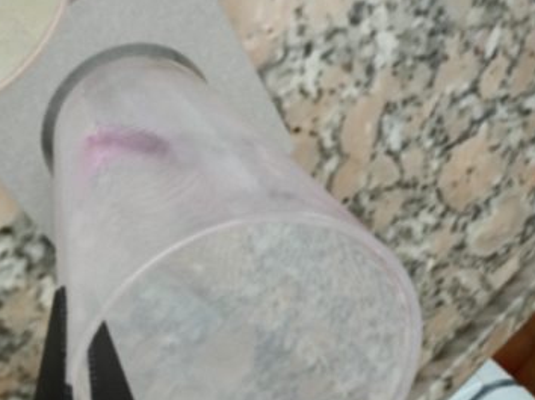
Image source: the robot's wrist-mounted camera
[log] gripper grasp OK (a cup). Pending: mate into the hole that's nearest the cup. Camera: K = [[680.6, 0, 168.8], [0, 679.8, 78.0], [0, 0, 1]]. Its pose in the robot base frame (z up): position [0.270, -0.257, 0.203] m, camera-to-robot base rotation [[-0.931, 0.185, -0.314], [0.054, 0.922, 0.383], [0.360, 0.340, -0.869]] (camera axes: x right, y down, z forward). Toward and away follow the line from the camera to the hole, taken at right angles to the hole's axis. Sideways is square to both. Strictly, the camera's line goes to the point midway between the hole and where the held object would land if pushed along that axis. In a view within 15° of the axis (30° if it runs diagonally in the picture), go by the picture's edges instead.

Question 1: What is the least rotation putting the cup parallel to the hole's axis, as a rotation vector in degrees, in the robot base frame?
[-3, -8, 0]

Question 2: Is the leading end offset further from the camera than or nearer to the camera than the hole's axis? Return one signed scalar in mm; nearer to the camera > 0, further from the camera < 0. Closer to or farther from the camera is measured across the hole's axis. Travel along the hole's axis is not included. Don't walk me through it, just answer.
1

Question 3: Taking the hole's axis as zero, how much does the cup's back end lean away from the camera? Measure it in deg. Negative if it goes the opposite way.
-7

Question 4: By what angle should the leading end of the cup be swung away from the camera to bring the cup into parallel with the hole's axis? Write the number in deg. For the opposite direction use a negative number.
-7

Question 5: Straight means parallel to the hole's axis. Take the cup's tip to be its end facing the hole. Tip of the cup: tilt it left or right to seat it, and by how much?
Left by 5°

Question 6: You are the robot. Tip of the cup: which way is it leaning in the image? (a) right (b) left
a

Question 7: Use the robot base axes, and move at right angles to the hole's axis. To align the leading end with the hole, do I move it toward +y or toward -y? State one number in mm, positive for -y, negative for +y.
-1

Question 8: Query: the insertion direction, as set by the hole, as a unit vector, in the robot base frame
[0.00, 0.00, -1.00]
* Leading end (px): (137, 133)
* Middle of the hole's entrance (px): (131, 129)
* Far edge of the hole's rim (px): (176, 187)
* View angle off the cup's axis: 25 degrees
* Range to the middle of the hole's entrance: 23.0 cm
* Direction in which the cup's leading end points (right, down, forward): [-0.23, -0.31, 0.92]
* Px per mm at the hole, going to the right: 3.0
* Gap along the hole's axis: 5 mm
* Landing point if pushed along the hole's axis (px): (132, 127)
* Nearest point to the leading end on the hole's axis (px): (136, 136)
